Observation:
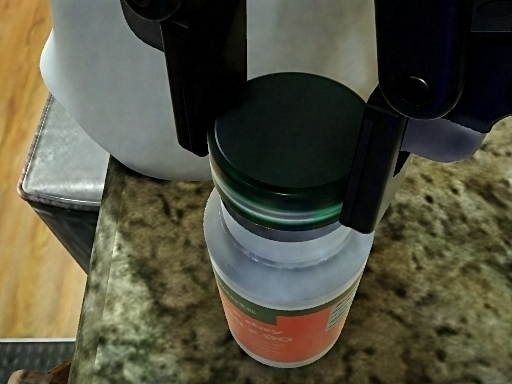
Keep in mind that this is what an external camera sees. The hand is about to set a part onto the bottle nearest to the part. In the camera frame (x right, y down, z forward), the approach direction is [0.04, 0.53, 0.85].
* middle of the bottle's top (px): [289, 177]
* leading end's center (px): [291, 164]
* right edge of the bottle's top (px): [363, 179]
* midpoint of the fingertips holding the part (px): [287, 168]
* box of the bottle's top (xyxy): [218, 121, 362, 241]
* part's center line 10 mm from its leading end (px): [293, 137]
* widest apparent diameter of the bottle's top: 145 px
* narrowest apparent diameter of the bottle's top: 120 px
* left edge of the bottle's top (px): [217, 174]
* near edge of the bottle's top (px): [287, 242]
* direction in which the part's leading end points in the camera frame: [0.01, 0.59, 0.81]

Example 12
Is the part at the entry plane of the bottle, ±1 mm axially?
no
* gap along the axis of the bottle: 6.0 mm
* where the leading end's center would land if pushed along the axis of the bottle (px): [290, 178]

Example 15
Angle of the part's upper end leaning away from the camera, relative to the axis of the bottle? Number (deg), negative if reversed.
4

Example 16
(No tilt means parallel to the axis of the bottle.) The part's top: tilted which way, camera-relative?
Away from the camera.

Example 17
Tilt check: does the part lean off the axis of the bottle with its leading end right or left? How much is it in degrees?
left, 1°

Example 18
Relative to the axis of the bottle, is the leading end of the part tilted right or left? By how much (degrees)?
left, 1°

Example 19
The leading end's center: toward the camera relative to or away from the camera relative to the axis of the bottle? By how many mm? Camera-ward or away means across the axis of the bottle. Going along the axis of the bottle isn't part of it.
toward, 0.3 mm
